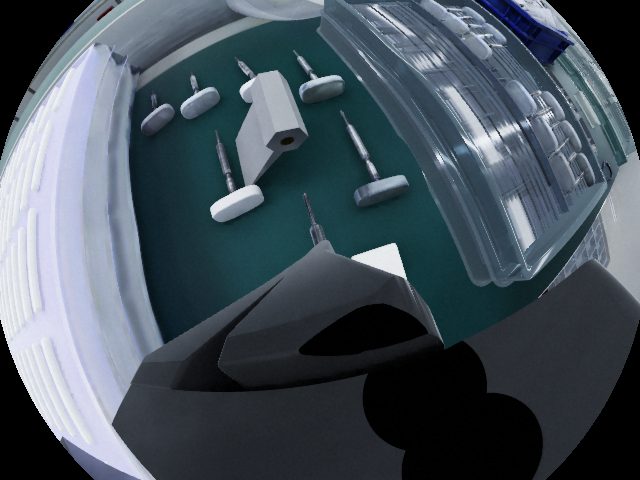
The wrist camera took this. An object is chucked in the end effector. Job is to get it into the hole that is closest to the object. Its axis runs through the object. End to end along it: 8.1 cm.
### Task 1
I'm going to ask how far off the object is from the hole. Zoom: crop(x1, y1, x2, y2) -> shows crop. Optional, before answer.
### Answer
crop(250, 110, 390, 250)
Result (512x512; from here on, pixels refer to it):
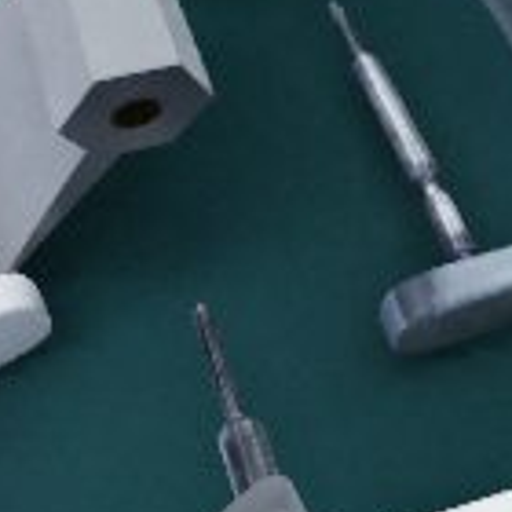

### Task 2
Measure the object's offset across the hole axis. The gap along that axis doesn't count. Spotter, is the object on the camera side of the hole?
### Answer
No

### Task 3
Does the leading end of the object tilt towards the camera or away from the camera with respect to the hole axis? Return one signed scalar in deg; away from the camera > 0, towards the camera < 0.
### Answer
12

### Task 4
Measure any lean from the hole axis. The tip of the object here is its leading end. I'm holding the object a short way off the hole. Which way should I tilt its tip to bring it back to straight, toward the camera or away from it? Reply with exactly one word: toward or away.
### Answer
toward

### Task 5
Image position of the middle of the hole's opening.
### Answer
[136, 113]

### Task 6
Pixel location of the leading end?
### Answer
[199, 305]

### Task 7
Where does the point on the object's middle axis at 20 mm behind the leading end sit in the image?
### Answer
[241, 437]

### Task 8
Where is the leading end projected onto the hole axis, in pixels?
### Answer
[196, 297]

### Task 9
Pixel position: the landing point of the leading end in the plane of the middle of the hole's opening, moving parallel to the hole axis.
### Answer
[140, 126]

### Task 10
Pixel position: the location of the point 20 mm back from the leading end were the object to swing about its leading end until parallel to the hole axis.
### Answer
[245, 444]
